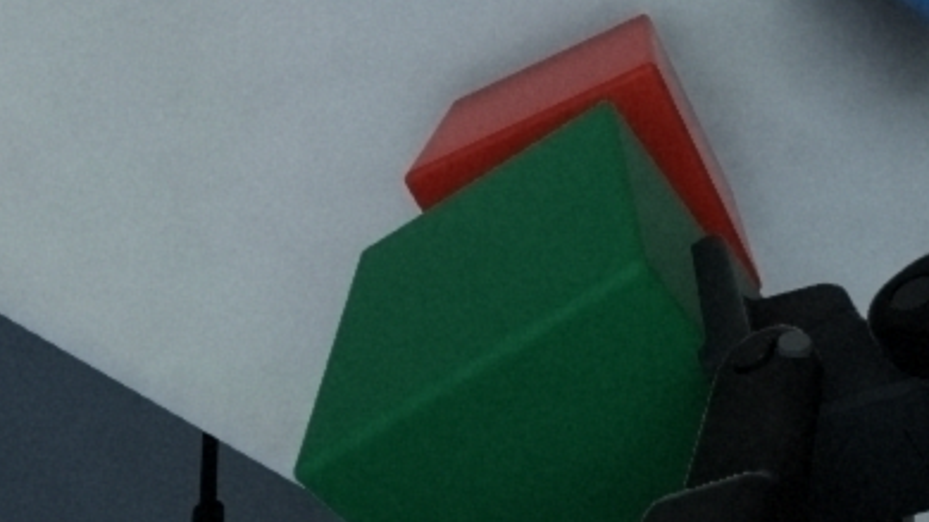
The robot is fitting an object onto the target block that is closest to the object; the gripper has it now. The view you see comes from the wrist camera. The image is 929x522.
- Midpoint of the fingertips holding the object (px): (595, 363)
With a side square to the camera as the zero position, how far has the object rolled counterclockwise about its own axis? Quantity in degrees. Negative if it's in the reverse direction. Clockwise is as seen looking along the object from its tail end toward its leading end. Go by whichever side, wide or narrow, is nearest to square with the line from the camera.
+31
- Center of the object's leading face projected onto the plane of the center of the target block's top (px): (564, 260)
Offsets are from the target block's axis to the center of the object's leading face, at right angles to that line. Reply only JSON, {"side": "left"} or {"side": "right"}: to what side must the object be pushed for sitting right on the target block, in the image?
{"side": "right"}
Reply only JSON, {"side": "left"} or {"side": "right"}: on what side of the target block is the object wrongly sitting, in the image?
{"side": "left"}
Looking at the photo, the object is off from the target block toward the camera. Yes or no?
No
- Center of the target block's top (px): (588, 237)
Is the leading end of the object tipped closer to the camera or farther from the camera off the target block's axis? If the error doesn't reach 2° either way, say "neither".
Closer
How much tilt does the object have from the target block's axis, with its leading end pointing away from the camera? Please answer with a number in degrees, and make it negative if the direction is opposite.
-6
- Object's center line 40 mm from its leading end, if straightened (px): (544, 408)
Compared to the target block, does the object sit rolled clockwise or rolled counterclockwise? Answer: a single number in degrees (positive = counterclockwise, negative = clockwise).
+7
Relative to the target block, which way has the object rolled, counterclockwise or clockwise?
Counterclockwise
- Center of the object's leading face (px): (563, 272)
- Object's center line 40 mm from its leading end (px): (573, 436)
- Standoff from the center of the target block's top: 4.6 mm
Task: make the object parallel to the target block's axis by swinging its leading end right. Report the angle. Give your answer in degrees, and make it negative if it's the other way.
+6
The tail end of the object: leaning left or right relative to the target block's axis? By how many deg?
Right, 6°
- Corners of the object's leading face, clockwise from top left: (357, 250), (607, 94), (748, 292), (524, 426)
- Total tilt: 9°
